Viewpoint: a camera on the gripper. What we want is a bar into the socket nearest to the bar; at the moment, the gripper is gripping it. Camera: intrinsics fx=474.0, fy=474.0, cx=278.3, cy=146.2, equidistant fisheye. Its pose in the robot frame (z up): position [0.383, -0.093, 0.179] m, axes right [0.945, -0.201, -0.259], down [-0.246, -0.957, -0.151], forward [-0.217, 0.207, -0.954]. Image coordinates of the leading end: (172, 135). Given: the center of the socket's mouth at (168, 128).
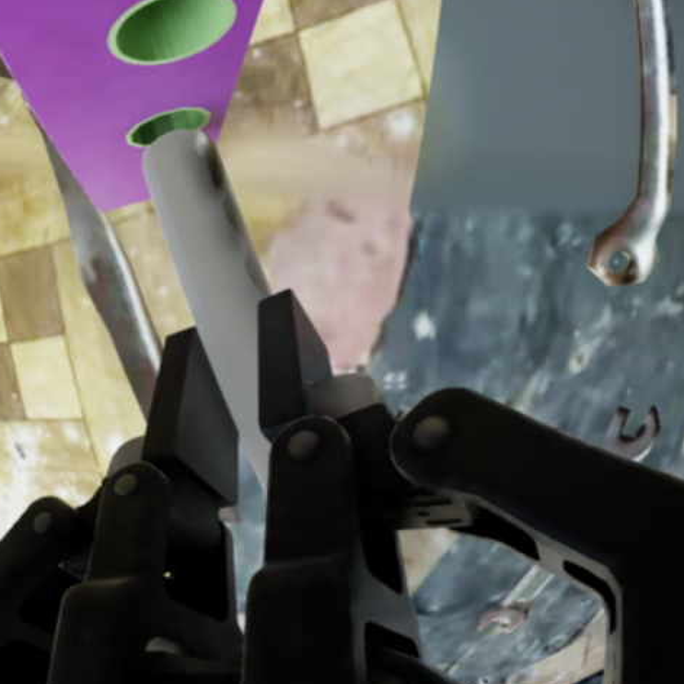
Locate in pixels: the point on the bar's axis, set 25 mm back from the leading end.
(202, 227)
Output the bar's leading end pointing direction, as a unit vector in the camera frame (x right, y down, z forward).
[-0.36, -0.89, 0.28]
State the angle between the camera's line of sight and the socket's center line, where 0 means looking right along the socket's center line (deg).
70
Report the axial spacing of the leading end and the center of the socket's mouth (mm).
2.3
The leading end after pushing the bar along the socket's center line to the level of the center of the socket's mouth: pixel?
(169, 127)
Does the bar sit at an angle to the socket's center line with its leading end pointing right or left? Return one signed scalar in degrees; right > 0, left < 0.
-1
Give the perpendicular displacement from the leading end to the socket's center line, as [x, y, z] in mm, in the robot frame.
[-0.5, -0.1, -0.3]
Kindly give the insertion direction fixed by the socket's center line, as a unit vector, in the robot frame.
[-0.15, 0.99, 0.00]
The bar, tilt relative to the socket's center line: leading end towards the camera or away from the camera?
away
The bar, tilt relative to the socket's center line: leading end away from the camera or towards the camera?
away
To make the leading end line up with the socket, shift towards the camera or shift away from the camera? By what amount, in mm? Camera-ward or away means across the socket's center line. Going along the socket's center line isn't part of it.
0.4 mm away
